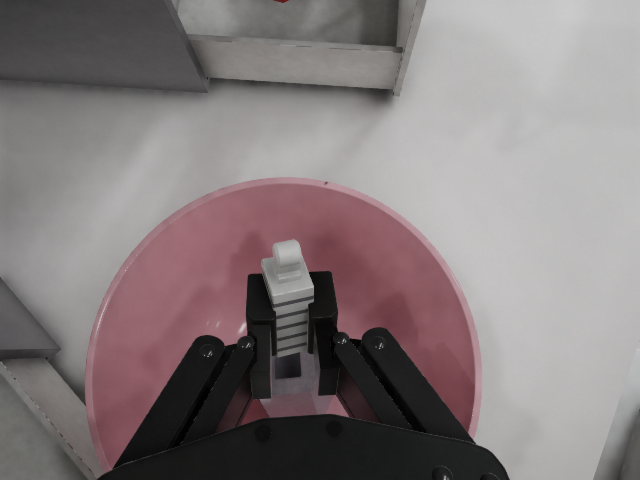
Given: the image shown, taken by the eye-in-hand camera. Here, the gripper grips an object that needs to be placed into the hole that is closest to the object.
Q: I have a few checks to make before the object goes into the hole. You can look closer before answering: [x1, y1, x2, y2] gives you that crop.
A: [150, 160, 440, 450]
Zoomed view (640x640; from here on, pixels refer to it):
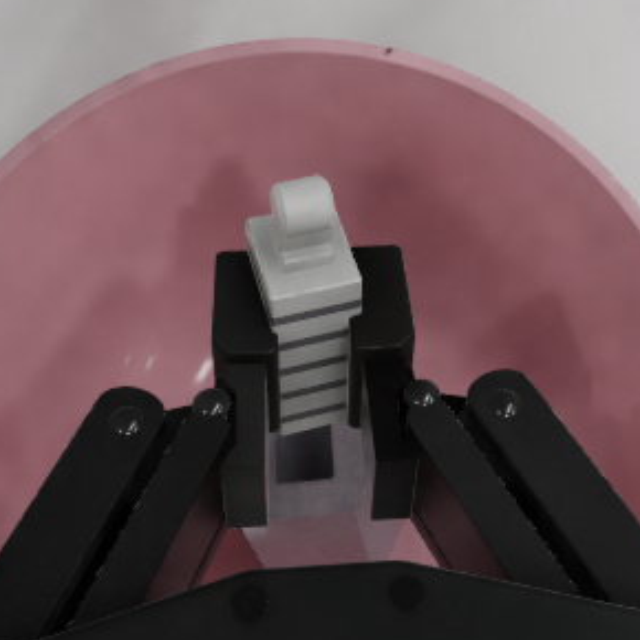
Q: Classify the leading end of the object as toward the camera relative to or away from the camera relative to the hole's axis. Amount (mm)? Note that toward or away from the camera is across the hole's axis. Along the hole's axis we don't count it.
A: toward, 9.3 mm
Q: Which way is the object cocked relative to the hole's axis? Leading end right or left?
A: left
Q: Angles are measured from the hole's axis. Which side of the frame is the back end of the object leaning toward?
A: Right
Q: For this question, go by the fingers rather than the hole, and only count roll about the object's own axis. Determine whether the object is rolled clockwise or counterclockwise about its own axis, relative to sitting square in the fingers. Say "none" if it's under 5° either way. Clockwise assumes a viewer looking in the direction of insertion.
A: counterclockwise
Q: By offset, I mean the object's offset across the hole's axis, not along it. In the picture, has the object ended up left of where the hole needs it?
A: No
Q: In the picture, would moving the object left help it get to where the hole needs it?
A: Yes
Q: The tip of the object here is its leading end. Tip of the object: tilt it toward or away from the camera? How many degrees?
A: Away, 7°
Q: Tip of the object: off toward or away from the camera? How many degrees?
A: Toward, 7°
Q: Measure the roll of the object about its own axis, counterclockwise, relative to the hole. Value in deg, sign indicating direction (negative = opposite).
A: 13
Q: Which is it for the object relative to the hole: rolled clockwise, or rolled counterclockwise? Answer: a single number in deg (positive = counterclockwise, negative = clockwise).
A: 13
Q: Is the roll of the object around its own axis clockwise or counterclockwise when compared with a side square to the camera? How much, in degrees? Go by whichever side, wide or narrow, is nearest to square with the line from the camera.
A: counterclockwise, 14°
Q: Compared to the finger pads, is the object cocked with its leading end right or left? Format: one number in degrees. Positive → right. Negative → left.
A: 0
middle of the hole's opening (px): (293, 424)
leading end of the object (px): (303, 370)
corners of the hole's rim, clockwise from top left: (254, 372), (327, 365), (334, 478), (257, 486)
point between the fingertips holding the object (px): (307, 283)
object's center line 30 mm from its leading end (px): (302, 238)
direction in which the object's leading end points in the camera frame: [-0.04, 0.69, 0.73]
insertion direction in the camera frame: [0.08, 0.56, 0.83]
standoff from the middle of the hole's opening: 38.6 mm
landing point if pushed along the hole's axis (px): (332, 462)
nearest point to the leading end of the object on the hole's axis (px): (257, 327)
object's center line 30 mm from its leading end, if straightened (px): (271, 270)
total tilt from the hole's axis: 12°
